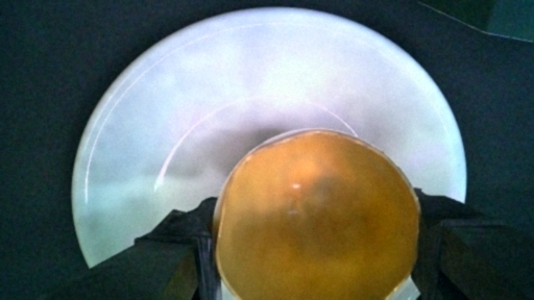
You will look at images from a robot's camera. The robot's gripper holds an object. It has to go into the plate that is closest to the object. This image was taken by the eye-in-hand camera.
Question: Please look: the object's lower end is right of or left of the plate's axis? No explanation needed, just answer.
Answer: Right

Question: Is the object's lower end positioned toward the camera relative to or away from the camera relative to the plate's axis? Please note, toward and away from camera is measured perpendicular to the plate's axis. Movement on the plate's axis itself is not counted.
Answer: Toward

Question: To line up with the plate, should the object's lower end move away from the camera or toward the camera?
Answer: Away

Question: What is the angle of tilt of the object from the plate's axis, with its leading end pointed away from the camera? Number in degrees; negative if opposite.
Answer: 10

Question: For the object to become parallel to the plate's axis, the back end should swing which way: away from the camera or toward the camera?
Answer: Away

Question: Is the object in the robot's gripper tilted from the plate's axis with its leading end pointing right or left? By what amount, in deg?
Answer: Left, 3°

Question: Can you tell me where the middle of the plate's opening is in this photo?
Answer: (273, 208)

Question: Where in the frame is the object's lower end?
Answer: (295, 197)

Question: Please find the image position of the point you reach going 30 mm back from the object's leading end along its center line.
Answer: (319, 237)

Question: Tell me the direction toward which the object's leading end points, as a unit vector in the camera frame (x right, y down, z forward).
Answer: [-0.12, -0.20, 0.97]

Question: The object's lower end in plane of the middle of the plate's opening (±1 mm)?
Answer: Yes

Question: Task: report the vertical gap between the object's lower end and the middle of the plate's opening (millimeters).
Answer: 0.3 mm

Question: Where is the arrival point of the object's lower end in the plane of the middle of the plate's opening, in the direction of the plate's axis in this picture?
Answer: (295, 196)

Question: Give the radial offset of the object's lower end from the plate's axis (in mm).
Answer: 6.4 mm
